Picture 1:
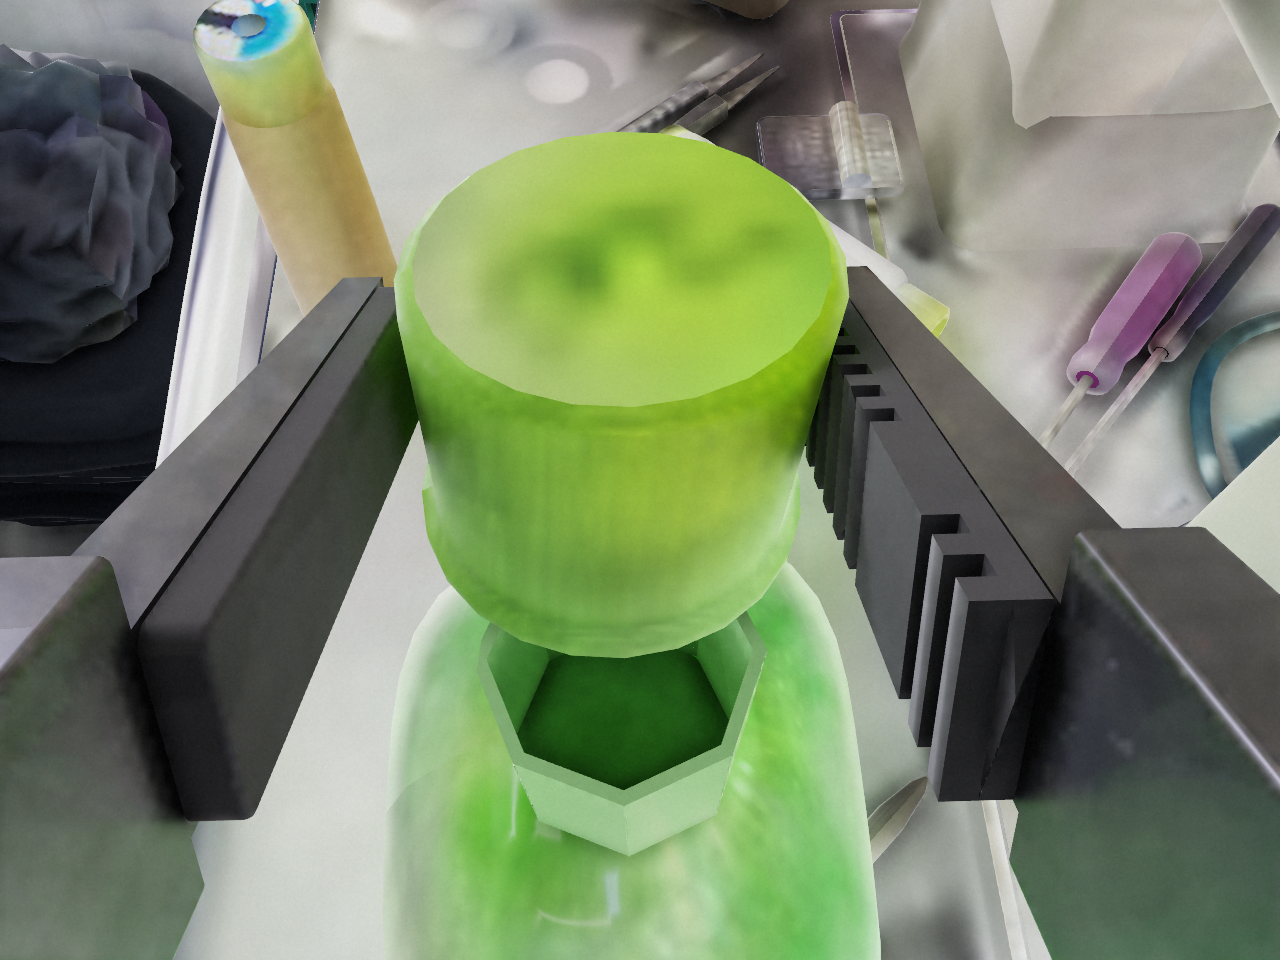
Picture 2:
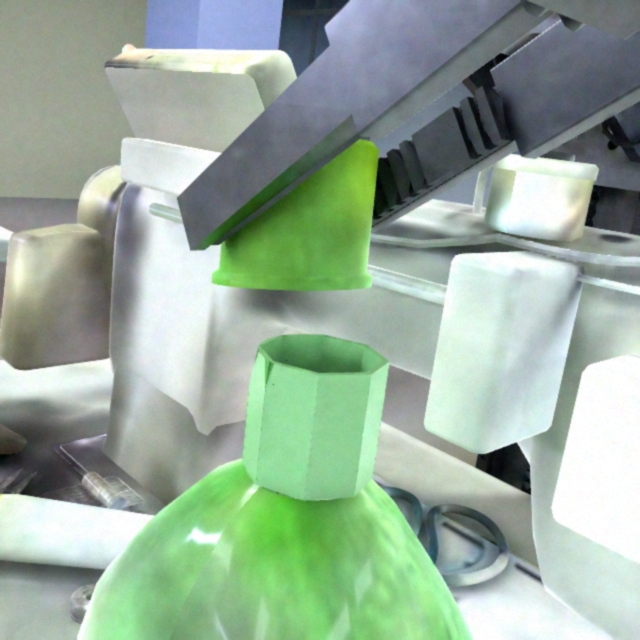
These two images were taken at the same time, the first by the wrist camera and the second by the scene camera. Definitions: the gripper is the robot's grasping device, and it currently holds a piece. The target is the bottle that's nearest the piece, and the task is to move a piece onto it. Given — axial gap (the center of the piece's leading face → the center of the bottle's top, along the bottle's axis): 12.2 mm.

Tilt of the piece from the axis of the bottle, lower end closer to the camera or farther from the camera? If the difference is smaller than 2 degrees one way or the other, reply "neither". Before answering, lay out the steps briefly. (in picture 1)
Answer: Lower end at [611, 497]
30 mm back along its center line: [600, 268]
If it were straight, that would be at [602, 309]
The difference has a component of 44.7 px farther from the camera
At about 10.35 px/mm, that's 44.7 / 10.35 = 4.3 mm
Its upper end leans asin(4.3 / 30) = 8° that way, so its lower end points closer to the camera
Answer: Closer
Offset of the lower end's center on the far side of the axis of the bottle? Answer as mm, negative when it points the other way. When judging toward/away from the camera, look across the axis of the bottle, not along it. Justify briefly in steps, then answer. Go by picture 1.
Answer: Picture 1: lower end at [611, 497], bottle at [620, 653]
Picture 2: lower end at [291, 287], bottle at [321, 352]
Let g be the gap along the axis, d the offset away from picture 1's camera, and s the offset to the right in picture 1
s ≈ 0.0 mm
In picture 1 it looks 15.5 mm out along the axis: 0.33 g + 0.94 d = 15.5
In picture 2 it looks 14.1 mm out along the axis: 0.96 g + 0.2 d + 0.21 s = 14.1
Solving: g = 12.1 mm, d = 12.2 mm
Answer: 12.2
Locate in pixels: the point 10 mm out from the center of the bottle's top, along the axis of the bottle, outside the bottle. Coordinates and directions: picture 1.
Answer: [618, 618]
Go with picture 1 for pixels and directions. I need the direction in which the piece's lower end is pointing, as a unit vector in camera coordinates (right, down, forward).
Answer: [0.01, 0.60, 0.80]
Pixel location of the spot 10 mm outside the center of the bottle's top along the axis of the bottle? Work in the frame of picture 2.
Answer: [326, 309]
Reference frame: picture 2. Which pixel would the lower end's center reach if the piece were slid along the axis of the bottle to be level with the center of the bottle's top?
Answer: [285, 337]
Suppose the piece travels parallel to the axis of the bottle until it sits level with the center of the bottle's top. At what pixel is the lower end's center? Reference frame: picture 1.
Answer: [614, 548]
